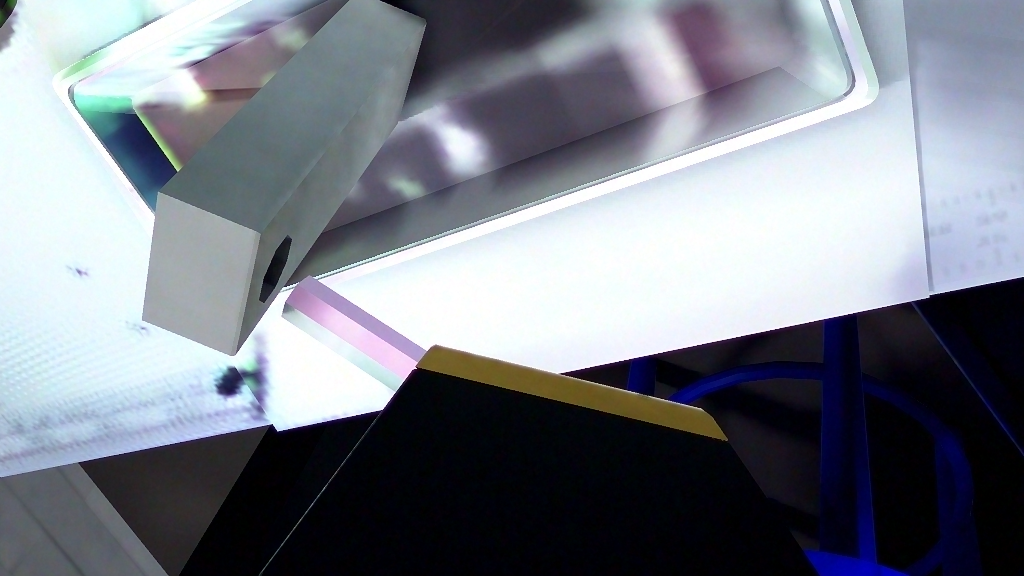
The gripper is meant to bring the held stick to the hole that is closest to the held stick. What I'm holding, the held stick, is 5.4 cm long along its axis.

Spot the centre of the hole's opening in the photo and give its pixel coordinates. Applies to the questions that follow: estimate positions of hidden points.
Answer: (275, 269)
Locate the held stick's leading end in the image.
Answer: (298, 297)
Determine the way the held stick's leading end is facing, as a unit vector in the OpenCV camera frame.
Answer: [-0.84, -0.52, 0.18]
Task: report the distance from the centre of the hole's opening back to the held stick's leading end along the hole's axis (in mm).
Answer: 4
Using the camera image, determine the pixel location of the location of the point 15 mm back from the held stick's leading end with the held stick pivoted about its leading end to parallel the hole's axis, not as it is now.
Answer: (391, 335)
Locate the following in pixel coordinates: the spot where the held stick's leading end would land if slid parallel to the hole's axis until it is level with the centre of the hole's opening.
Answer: (273, 287)
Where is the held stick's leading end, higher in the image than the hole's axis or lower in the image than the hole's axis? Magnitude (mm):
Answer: 3 mm lower
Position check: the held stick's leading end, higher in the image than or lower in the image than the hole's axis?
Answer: lower
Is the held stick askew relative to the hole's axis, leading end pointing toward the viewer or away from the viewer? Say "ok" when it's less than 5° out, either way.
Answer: away
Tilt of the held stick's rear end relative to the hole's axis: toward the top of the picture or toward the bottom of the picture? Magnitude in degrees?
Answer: 10° down
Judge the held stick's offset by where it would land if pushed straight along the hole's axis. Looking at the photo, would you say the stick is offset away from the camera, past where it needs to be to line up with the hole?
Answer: Yes
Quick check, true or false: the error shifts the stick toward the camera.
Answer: False
